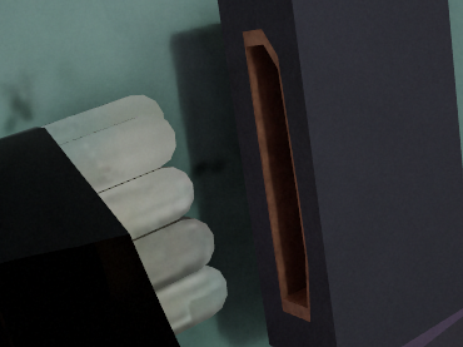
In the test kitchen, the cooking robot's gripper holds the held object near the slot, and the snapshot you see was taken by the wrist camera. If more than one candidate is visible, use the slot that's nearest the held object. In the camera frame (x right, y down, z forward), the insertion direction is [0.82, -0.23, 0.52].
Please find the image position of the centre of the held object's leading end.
(196, 198)

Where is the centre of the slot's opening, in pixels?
(279, 179)

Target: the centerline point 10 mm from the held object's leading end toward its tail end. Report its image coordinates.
(149, 218)

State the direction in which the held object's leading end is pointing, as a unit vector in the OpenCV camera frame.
[0.87, -0.34, 0.36]

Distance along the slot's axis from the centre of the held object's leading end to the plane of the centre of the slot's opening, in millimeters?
8.1 mm

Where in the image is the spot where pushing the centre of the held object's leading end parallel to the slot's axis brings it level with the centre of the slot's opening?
(229, 186)

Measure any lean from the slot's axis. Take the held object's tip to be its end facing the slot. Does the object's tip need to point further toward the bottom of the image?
Yes

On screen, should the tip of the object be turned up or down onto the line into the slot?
down

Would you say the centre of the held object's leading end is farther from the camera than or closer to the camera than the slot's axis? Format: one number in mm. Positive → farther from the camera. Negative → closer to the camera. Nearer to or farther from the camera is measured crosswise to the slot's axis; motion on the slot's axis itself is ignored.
15.4

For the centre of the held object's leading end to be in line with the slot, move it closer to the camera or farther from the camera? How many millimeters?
closer, 15.4 mm

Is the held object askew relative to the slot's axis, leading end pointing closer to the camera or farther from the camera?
closer

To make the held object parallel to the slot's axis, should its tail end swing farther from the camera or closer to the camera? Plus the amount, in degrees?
closer, 11.0°

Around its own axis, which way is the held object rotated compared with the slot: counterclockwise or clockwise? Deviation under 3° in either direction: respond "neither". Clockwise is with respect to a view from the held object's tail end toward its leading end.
counterclockwise

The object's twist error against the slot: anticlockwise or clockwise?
The twist error is anticlockwise.
